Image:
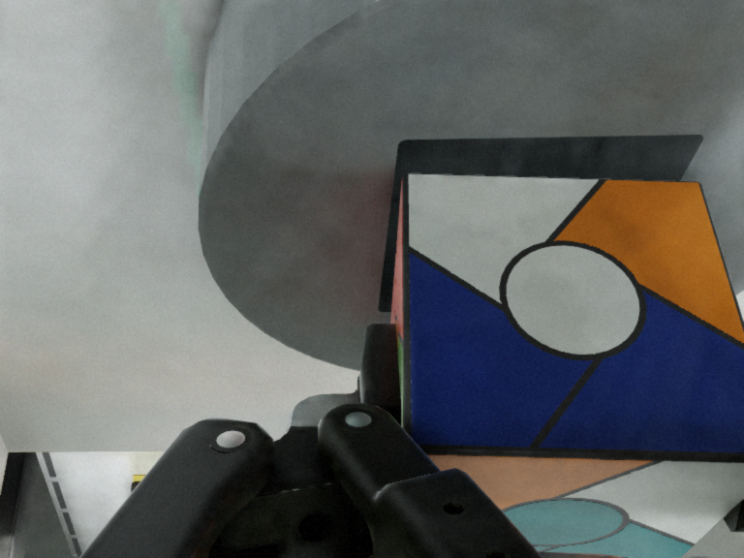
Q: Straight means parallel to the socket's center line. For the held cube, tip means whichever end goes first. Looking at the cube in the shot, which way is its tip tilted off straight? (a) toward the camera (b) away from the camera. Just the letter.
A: b
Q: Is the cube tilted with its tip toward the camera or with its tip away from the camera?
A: It's tilted 3° with its tip away from the camera.
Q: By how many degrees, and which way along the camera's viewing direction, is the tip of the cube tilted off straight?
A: 3° away from the camera
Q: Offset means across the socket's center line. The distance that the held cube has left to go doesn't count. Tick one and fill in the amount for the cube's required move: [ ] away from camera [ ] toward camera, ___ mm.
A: Toward camera, 5.2 mm
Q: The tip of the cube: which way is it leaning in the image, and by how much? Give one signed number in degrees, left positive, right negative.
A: -5°
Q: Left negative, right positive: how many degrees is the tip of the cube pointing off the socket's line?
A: 5°
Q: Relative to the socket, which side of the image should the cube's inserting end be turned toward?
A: Left
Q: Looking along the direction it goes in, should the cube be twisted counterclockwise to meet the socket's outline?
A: No.
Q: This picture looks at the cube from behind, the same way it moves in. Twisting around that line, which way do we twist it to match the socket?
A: Clockwise.
